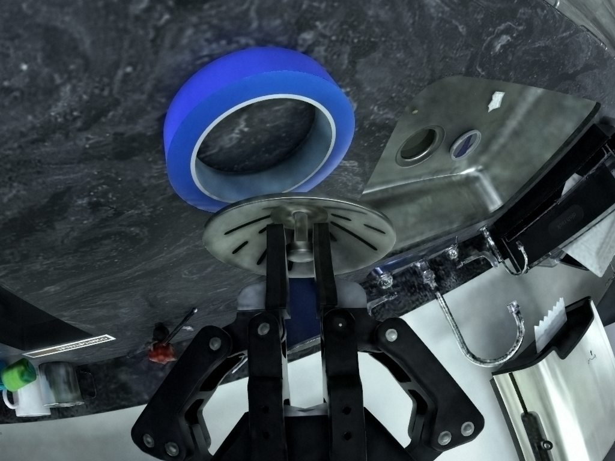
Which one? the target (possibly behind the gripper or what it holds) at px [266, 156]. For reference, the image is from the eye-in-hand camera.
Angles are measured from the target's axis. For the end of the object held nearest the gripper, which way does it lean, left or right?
left
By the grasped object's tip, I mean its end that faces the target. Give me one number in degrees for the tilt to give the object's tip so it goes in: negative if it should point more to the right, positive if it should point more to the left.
+21°
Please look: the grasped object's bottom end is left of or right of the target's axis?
Right
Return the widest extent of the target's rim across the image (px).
144
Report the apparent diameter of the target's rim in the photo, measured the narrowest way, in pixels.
94
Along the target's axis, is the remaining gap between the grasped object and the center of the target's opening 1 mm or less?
No
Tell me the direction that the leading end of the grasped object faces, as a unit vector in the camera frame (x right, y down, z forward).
[-0.02, -0.90, 0.44]
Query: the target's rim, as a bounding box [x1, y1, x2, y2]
[194, 97, 331, 201]
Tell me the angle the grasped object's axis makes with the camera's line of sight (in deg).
61
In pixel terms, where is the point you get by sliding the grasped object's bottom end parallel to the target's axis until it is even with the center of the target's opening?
(272,155)
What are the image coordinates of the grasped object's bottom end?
(298,213)
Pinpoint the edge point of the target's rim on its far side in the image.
(282,192)
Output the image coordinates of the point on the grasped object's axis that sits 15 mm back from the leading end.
(298,243)
